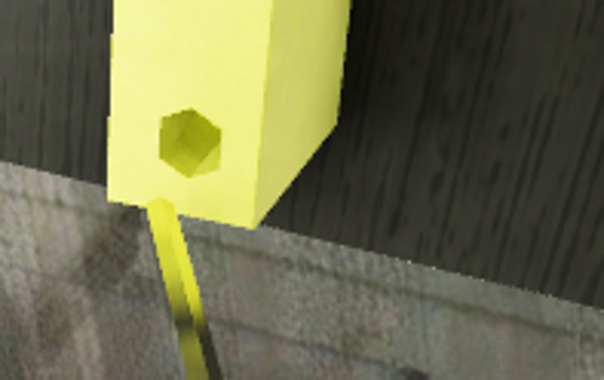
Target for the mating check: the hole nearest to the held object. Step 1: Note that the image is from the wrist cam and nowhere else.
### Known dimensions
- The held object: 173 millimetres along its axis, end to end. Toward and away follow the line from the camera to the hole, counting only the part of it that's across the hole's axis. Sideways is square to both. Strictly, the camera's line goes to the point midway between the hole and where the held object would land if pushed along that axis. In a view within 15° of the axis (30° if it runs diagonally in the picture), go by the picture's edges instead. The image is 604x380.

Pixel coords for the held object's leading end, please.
[158, 209]

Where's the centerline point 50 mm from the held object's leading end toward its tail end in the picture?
[187, 343]

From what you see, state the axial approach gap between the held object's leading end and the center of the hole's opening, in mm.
5.9 mm

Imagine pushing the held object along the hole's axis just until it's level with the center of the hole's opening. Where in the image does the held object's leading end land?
[173, 193]

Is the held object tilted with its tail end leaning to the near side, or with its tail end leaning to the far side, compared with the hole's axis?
near side

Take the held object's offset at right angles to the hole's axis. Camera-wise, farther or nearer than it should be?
Farther

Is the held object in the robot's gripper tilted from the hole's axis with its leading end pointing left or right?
left

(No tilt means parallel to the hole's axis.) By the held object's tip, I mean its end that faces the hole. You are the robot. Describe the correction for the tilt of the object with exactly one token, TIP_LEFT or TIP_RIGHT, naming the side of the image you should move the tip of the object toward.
TIP_RIGHT

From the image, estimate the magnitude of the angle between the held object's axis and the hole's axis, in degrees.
26.1°
